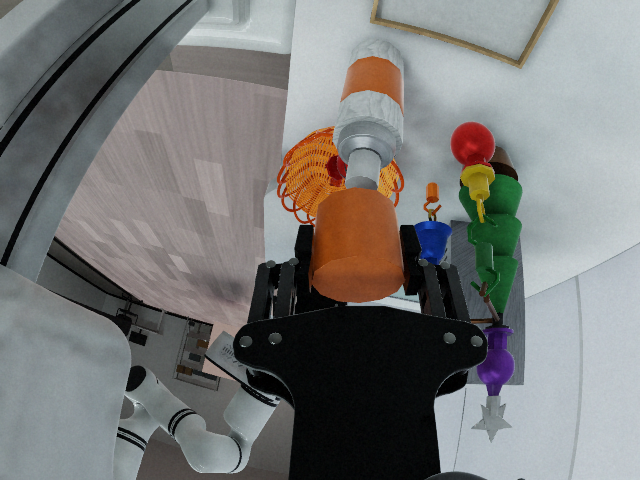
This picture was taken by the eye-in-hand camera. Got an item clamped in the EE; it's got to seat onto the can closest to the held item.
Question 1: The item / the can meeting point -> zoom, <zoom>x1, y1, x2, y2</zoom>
<zoom>250, 130, 440, 320</zoom>
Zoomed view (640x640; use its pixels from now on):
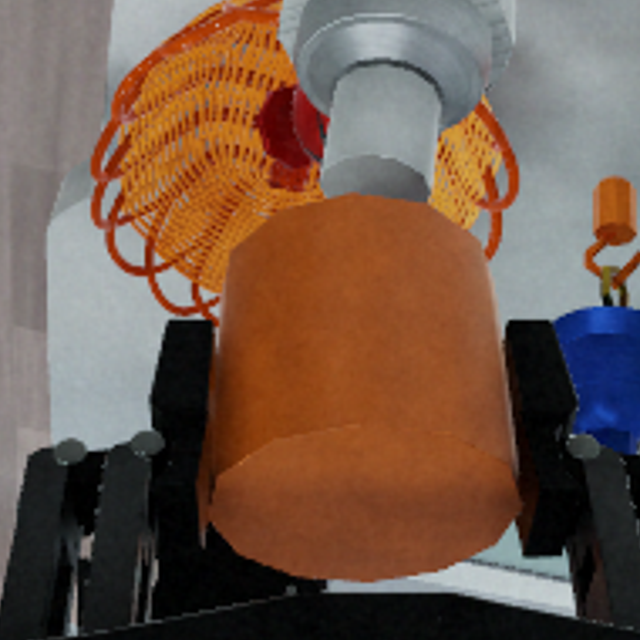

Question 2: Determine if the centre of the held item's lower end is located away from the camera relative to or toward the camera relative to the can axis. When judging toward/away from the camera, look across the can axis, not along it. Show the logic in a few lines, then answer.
Leading end at (357, 291), can at (374, 189)
Gap along the axis ≈ 17.4 mm
Pushed straight on, it lands at (370, 201)
Its miss has a component of 12.5 px away from the camera
Scale that way ≈ 3.53 px/mm
Offset = 12.5 / 3.53 = 3.5 mm
So: Away

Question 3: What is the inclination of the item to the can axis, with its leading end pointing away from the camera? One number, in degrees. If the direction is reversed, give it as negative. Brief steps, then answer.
If it were straight, the item would be seen about 60° from end-on
It's seen about 49° from end-on
Its tail end leans 60 - 49 = 11° toward the camera, so its leading end points away from the camera
So: 11

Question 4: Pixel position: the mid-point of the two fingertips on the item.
(360, 378)

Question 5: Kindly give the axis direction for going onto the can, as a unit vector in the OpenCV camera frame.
[0.18, -0.89, 0.42]

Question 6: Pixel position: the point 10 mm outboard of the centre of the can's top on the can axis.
(367, 240)

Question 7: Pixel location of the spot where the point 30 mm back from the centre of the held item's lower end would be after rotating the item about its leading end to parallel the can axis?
(331, 468)
